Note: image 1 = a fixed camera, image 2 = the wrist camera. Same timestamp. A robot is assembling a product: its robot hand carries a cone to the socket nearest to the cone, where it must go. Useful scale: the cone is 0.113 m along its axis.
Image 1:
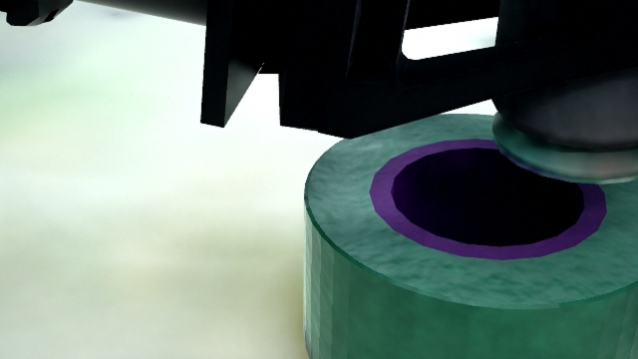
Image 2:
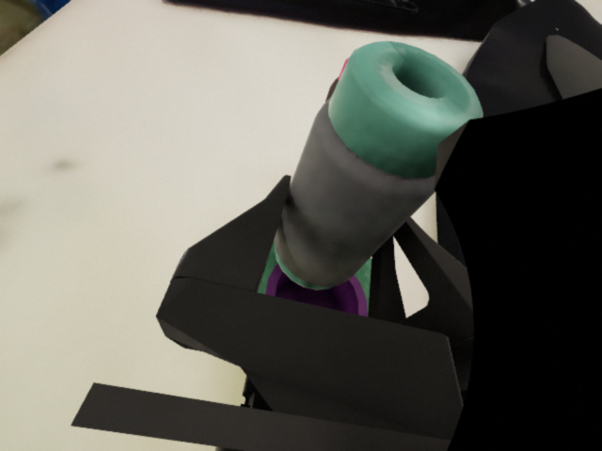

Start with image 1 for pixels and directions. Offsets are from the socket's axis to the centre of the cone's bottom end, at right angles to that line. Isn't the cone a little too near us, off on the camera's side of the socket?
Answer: No
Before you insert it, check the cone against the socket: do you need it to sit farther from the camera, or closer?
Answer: Closer
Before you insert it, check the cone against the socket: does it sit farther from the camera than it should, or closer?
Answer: Farther
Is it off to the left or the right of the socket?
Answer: right
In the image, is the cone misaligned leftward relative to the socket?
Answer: No
